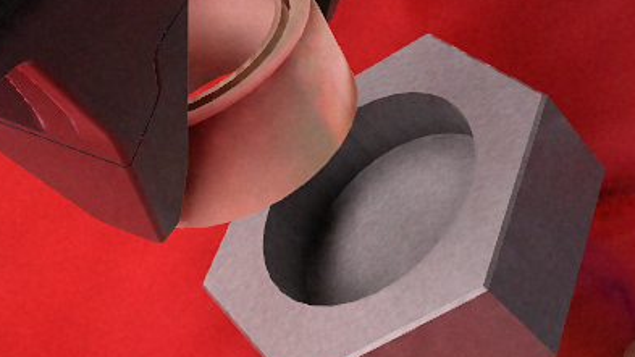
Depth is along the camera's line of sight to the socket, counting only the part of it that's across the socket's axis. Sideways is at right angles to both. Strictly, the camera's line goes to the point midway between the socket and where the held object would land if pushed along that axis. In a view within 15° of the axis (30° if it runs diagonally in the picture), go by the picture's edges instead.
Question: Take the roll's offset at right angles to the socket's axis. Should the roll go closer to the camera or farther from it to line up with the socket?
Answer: Closer

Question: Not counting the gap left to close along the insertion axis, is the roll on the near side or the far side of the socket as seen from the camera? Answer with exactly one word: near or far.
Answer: far

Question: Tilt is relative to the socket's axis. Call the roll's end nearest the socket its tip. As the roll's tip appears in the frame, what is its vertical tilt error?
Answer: Tip tilted down

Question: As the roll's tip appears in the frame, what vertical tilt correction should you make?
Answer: Tip tilted up

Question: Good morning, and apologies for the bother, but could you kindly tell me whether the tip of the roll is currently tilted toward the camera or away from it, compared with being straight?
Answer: Away

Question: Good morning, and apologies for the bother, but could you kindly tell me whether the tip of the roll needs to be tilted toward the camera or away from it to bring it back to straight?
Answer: Toward

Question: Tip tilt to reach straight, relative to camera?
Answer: 6° toward the camera.

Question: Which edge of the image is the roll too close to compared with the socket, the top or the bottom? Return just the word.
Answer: bottom

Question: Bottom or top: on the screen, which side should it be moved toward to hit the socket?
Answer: top
